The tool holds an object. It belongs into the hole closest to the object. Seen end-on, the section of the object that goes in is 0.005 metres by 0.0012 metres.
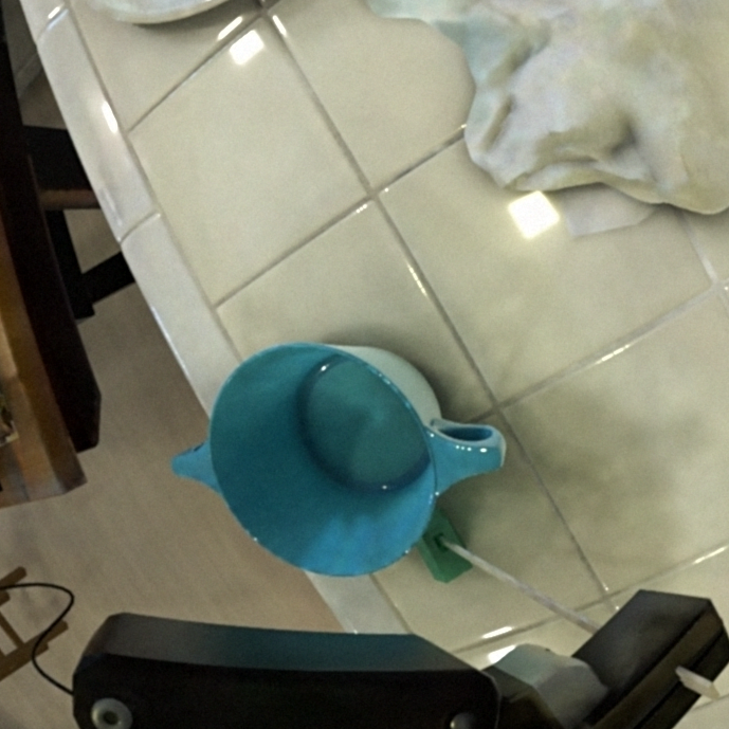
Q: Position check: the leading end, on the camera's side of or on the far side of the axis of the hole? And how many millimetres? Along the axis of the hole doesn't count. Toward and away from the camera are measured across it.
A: camera's side, 1.5 mm

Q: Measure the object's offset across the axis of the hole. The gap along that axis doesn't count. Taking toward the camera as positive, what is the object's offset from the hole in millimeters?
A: 1.5 mm

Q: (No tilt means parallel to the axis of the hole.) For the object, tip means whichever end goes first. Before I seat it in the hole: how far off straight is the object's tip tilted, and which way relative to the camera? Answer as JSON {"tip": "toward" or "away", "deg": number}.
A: {"tip": "away", "deg": 4}

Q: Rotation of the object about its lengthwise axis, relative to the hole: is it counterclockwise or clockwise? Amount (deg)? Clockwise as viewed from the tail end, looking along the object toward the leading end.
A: counterclockwise, 7°

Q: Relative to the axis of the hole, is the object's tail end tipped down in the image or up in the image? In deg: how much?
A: down, 7°

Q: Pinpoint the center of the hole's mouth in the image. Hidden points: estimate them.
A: (441, 542)

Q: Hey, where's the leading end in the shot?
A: (443, 540)

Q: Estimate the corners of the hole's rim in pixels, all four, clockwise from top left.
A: (432, 537), (442, 531), (451, 548), (441, 554)

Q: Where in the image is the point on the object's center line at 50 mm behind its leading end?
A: (479, 563)

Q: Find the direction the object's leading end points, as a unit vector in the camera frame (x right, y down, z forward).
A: [-0.23, 0.18, 0.96]

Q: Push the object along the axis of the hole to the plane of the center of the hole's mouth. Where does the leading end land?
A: (439, 540)
